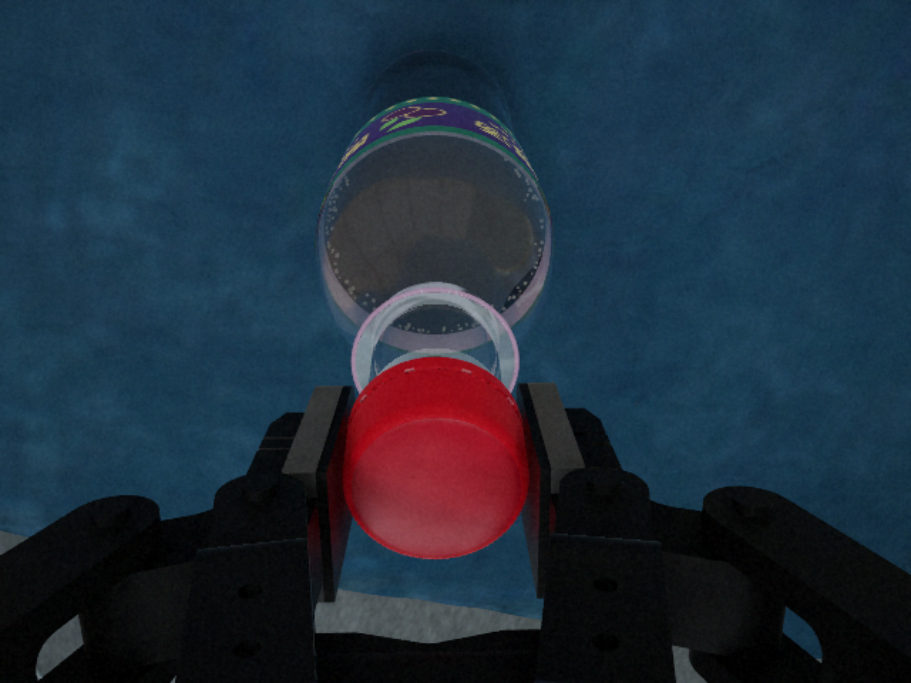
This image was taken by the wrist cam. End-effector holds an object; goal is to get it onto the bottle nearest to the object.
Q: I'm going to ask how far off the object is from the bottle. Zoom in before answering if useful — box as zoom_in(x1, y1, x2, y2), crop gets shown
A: zoom_in(330, 290, 590, 550)
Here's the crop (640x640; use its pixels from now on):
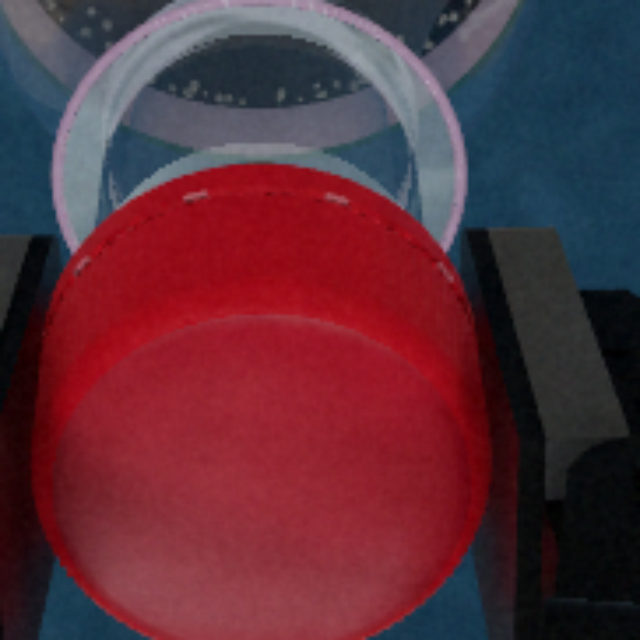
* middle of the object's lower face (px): (259, 352)
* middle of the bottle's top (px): (260, 292)
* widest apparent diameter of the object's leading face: 430 px
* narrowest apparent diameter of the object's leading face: 363 px
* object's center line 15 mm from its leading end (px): (261, 476)
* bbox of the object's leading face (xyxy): [43, 162, 473, 527]
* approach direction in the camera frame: [-0.02, -0.45, 0.89]
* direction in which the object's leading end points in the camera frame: [-0.03, -0.44, 0.90]
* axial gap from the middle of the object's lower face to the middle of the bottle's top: 5 mm
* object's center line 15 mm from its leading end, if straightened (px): (259, 478)
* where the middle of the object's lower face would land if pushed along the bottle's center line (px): (259, 313)

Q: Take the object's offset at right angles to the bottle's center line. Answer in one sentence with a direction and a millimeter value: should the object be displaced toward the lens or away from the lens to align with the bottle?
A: It should be displaced 2 mm toward the lens.

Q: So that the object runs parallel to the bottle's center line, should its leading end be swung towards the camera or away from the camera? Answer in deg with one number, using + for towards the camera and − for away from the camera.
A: 1

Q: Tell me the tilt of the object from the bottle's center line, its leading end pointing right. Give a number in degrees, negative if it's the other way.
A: -1
